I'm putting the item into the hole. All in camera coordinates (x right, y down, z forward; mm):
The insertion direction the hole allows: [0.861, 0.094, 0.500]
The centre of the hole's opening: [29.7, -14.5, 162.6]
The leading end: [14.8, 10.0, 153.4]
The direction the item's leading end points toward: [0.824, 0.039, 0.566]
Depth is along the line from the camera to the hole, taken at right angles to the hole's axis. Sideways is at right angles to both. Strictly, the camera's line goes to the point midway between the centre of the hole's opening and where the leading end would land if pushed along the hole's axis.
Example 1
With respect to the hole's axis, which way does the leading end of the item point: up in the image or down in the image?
Up

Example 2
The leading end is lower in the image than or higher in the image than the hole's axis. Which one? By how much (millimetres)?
25.9 mm lower

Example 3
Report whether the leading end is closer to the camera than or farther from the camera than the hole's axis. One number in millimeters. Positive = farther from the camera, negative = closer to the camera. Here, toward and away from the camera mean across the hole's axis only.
-2.9

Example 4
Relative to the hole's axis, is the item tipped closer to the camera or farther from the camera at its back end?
Closer
